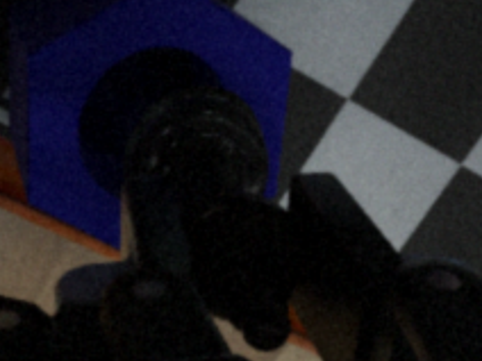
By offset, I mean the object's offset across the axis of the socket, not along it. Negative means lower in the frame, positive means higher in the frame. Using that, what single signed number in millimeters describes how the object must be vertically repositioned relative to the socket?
+5 mm

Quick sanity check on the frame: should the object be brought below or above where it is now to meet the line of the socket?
Above

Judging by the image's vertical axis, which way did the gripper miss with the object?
Down

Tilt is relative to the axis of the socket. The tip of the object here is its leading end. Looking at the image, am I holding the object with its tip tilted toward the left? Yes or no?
No

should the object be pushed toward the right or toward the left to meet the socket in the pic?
toward the left

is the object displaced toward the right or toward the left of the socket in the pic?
toward the right

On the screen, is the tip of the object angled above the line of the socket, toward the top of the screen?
Yes
